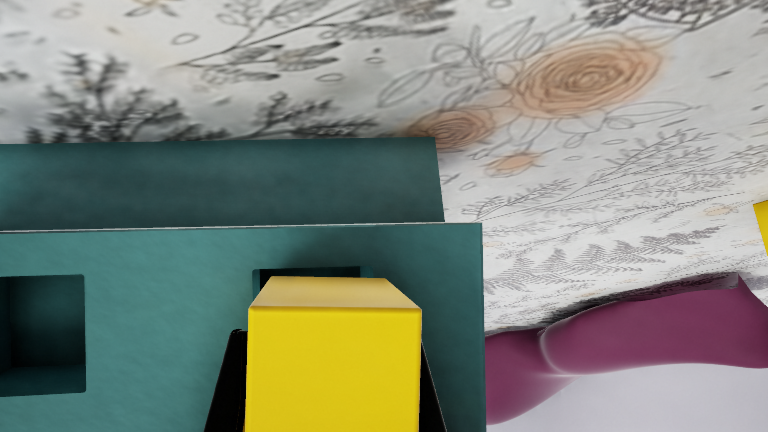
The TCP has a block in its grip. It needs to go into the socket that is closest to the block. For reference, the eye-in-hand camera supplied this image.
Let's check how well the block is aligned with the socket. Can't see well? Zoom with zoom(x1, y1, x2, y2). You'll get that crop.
zoom(200, 160, 470, 430)
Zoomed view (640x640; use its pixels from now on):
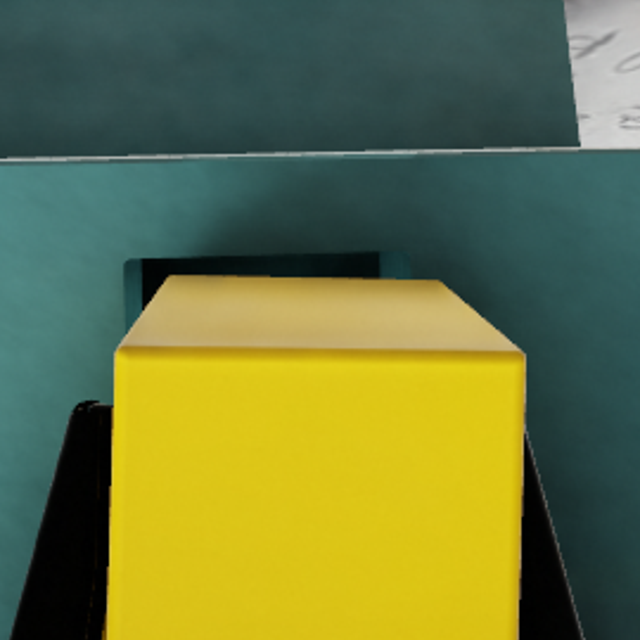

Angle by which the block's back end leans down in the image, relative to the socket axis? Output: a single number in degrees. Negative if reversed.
0

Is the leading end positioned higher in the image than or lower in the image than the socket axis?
lower

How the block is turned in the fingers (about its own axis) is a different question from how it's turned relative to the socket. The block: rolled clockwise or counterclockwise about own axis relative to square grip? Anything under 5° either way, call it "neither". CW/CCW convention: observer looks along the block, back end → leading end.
neither

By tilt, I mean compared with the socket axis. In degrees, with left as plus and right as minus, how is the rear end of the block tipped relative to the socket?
+2°

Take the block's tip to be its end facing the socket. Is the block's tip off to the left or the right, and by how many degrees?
The right, 2°

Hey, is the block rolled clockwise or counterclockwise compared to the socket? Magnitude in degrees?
3° clockwise

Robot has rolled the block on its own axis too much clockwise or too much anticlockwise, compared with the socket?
clockwise

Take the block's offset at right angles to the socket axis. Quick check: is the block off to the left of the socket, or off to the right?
It's off to the right.

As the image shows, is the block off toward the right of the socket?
Yes
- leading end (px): (301, 404)
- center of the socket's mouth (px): (271, 388)
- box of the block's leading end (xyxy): [159, 273, 441, 532]
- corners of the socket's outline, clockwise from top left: (123, 259), (410, 250), (415, 514), (128, 530)
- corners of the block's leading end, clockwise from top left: (166, 273), (441, 279), (434, 532), (159, 532)
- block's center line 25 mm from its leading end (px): (308, 459)
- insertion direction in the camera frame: [-0.14, 0.01, 0.99]
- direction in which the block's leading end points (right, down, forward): [-0.11, 0.00, 0.99]

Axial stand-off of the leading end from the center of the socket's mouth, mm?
Unclear when looking along the axis: about 0 to 7 mm. A look from the side would settle it.
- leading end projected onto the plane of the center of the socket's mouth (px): (301, 402)
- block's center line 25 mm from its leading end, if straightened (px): (317, 457)
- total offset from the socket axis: 3.2 mm
